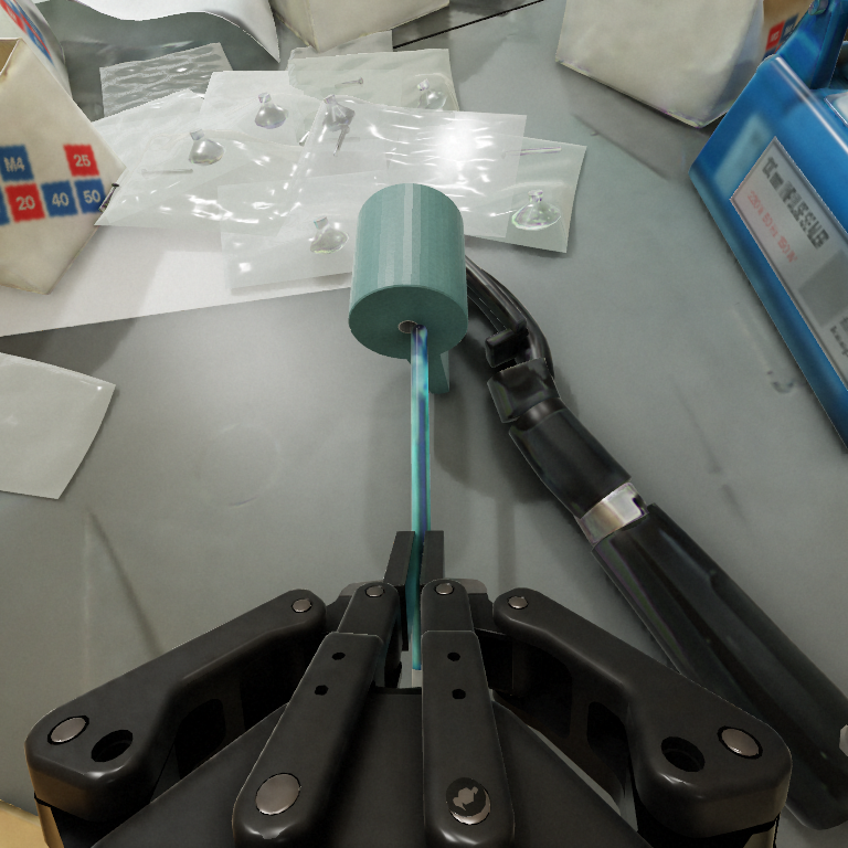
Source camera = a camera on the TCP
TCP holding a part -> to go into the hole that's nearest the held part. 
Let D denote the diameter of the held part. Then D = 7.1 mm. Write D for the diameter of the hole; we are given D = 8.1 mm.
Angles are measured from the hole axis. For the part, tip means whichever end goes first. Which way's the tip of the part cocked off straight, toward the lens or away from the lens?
Toward
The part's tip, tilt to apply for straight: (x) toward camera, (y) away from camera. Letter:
y
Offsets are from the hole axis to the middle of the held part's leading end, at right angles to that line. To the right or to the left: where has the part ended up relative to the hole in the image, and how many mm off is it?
To the right, 4.6 mm
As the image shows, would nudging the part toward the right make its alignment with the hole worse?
Yes
